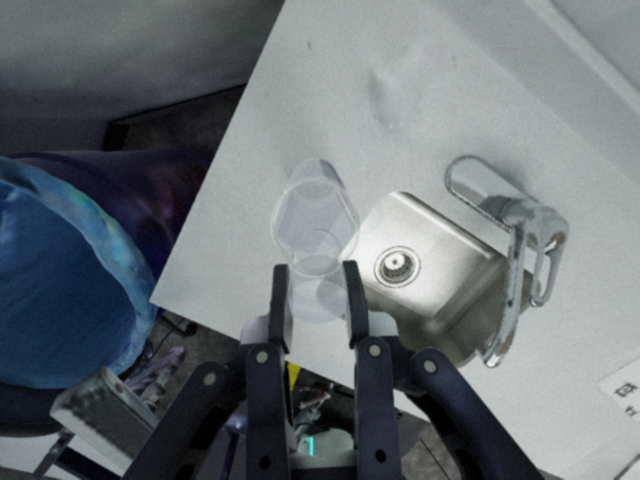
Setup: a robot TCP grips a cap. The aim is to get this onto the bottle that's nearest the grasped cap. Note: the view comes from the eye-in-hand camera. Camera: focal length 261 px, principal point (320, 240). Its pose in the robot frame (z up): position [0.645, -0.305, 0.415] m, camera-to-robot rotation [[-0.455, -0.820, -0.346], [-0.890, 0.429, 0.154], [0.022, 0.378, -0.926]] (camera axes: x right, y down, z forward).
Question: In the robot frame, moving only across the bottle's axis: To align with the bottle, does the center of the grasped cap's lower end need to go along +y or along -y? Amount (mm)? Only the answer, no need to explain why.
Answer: 0.4 mm +y
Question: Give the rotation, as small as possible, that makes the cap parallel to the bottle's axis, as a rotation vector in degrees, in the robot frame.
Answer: [4, 10, 0]
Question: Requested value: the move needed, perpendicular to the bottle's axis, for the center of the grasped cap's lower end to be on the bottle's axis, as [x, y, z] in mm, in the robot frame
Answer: [0.5, 0.4, 0.0]
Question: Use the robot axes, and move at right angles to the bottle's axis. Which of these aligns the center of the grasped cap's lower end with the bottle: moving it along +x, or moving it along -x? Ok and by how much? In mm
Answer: 0.5 mm +x
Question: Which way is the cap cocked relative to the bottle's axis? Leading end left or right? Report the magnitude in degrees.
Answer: 1 degree left
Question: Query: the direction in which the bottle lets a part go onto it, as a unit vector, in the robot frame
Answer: [0.00, 0.00, -1.00]
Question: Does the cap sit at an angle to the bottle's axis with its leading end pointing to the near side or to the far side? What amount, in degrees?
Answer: 11 degrees to the near side
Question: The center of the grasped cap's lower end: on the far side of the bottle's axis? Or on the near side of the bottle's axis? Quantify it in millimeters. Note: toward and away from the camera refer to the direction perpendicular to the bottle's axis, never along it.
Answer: 0.3 mm to the far side
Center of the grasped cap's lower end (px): (317, 277)
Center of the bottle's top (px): (315, 253)
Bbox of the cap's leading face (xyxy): [288, 254, 345, 298]
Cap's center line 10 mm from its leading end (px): (317, 291)
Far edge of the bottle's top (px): (316, 276)
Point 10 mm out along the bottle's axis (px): (315, 260)
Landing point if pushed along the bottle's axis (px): (316, 253)
